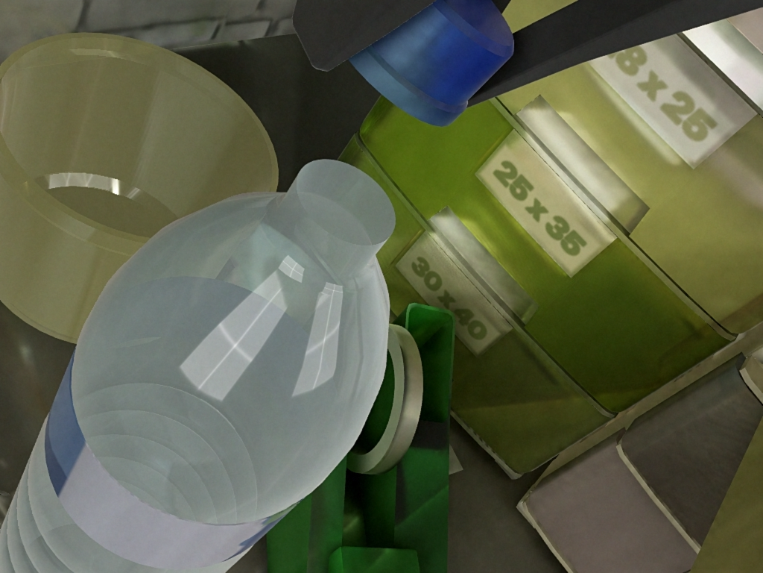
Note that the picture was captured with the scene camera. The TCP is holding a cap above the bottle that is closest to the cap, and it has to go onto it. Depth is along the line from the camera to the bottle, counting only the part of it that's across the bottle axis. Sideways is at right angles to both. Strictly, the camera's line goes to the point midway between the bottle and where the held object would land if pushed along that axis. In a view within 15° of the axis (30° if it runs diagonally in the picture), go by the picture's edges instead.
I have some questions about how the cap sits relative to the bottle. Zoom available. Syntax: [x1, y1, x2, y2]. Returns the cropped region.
[110, 10, 470, 370]
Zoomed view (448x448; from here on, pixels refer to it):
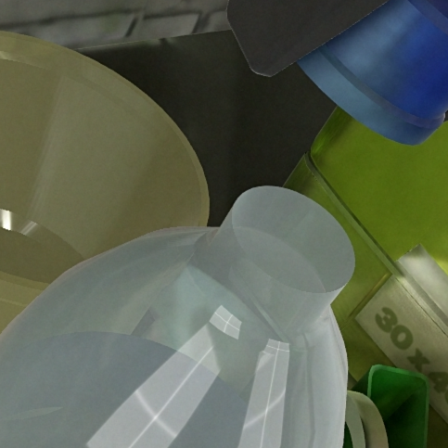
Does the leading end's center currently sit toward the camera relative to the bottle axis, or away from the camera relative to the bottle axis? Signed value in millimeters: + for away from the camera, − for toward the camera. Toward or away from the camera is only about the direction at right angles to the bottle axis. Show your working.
Leading end at [351, 65], bottle at [294, 237]
Gap along the axis ≈ 33.4 mm
Pushed straight on, it lands at [266, 198]
Its miss has a component of 16.9 px away from the camera
Scale that way ≈ 3.28 px/mm
Offset = 16.9 / 3.28 = 5.2 mm
Answer: 5.2
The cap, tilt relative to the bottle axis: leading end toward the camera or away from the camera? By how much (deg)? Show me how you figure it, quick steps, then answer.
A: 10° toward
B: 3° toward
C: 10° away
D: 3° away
If it were straight, the cap would be seen about 61° from end-on
It's seen about 71° from end-on
Its top leans 71 - 61 = 10° away from the camera, so its leading end points toward the camera
Answer: A
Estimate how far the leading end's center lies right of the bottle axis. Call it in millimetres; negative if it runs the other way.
-8.6
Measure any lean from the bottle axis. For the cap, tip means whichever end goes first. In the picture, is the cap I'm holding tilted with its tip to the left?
Yes
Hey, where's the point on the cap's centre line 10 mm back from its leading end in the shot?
[391, 20]
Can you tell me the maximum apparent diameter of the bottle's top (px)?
139
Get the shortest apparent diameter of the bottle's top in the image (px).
87
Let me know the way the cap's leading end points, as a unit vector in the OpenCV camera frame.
[-0.63, 0.57, 0.52]
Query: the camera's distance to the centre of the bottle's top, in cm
18.3 cm
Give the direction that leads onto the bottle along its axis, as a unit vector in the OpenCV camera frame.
[-0.48, 0.57, 0.67]
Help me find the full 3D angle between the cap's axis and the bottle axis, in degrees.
13
